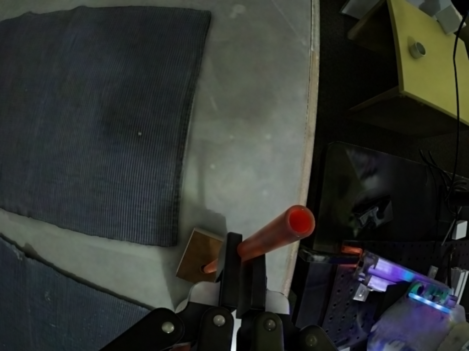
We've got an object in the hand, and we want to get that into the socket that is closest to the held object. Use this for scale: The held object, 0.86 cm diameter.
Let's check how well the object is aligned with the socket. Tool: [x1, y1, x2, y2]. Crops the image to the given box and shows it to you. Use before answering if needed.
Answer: [150, 220, 250, 320]
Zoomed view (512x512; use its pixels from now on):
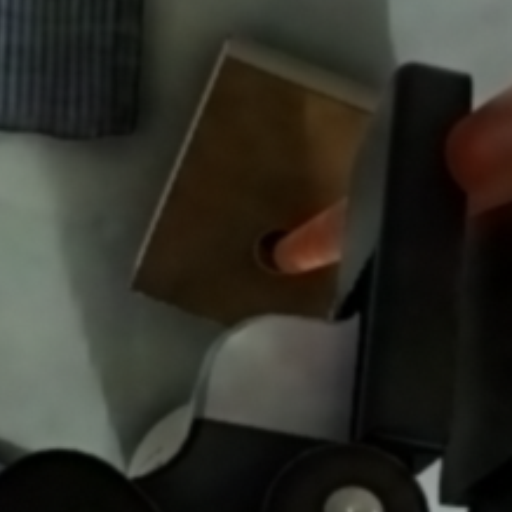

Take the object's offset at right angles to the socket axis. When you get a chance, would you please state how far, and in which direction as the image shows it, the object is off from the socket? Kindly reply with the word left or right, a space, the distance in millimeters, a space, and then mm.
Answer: right 2.9 mm

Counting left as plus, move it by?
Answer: 2.9 mm

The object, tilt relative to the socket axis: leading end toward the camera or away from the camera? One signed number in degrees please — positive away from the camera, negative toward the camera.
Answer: 23

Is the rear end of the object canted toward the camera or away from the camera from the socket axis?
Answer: toward

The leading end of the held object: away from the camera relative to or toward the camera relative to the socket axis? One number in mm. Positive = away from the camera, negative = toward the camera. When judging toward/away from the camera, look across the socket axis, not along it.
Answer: 0.3

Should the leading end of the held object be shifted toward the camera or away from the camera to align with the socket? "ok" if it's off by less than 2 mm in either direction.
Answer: ok

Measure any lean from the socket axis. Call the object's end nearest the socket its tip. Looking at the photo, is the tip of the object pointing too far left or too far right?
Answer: It's pointing too far left.

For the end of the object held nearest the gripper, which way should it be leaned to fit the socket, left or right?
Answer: left

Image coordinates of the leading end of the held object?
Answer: (293, 254)

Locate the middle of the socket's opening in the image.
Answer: (279, 250)

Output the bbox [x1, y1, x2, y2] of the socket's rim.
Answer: [256, 230, 302, 271]

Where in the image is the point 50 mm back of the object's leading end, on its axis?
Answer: (320, 241)

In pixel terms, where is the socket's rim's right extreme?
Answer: (302, 250)

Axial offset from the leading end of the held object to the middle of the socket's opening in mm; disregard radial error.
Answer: 1.7 mm

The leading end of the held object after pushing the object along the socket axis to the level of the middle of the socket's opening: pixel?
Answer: (292, 252)
